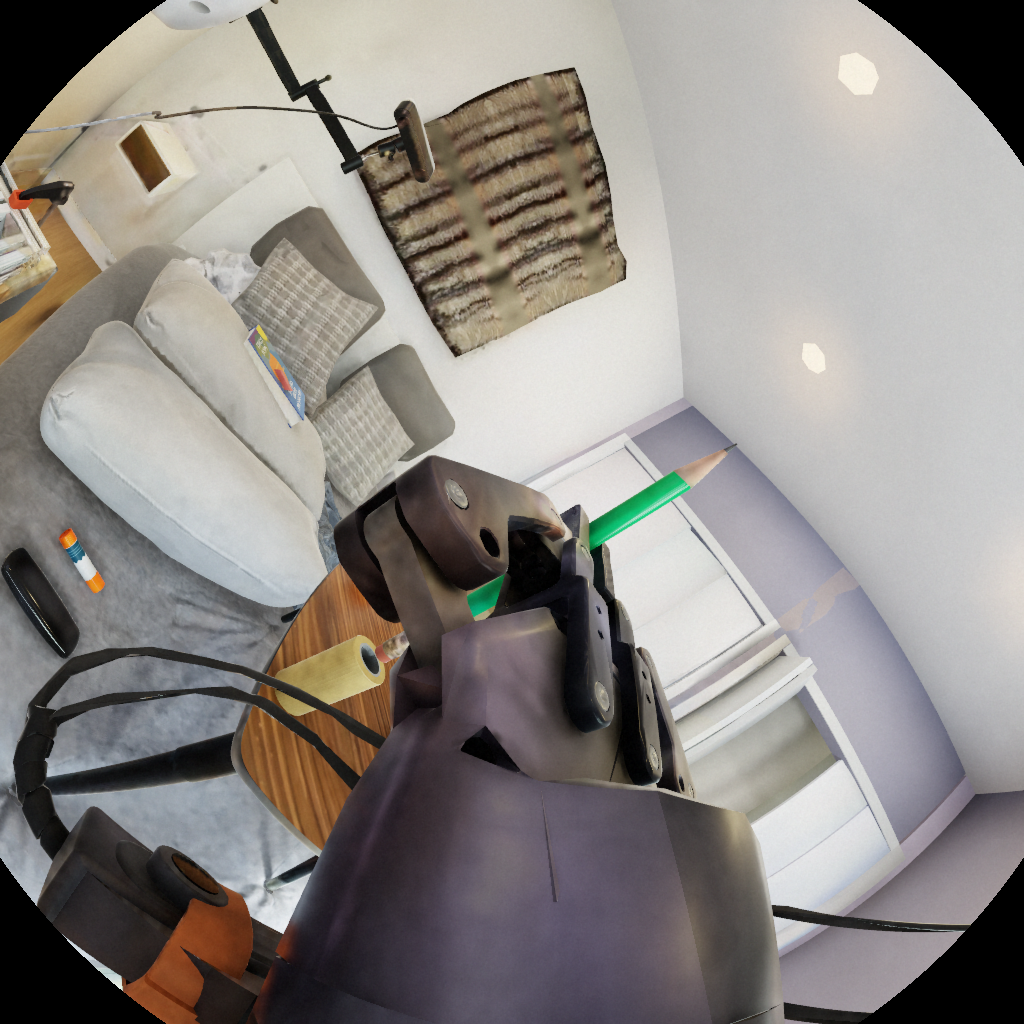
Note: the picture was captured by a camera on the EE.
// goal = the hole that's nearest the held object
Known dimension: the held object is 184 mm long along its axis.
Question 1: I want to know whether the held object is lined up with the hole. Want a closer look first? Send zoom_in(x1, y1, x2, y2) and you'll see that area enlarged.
zoom_in(320, 610, 420, 710)
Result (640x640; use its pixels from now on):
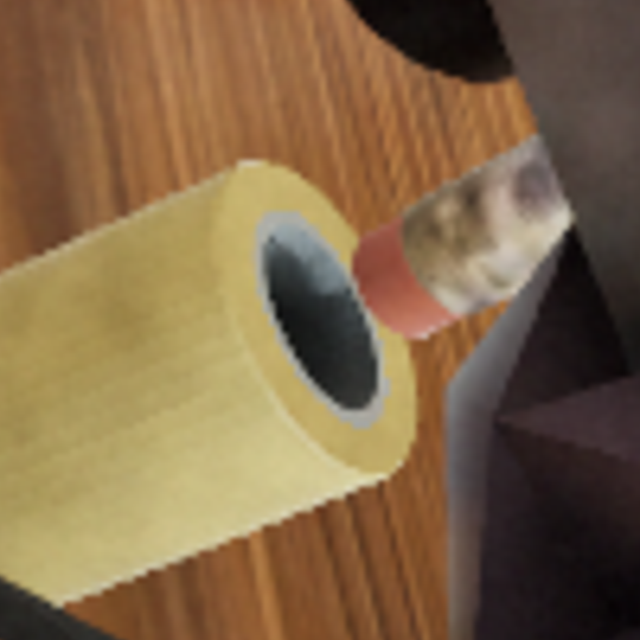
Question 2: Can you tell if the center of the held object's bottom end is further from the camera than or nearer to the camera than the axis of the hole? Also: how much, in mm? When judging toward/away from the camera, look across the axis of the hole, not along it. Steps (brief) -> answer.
Leading end at (387, 290), hole at (321, 317)
Gap along the axis ≈ 6.1 mm
Pushed straight in, it lands at (322, 318)
Its miss has a component of 0.6 px further from the camera
Scale that way ≈ 5.74 px/mm
Offset = 0.6 / 5.74 = 0.1 mm
Answer: 0.1 mm further
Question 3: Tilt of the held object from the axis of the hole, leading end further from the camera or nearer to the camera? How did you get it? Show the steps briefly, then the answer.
If it were straight, the held object would be seen about 65° from end-on
It's seen about 52° from end-on
Its tail end leans 65 - 52 = 13° nearer to the camera, so its leading end points further from the camera
Answer: Further
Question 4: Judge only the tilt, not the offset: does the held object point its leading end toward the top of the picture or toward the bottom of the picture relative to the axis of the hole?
Down
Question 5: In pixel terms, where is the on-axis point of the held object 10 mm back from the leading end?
(477, 239)
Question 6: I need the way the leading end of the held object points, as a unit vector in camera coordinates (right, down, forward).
[-0.82, 0.53, 0.23]
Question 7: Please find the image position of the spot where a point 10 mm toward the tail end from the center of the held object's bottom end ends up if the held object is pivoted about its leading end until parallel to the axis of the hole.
(495, 242)
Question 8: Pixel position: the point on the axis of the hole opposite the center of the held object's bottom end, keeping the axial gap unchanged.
(385, 289)
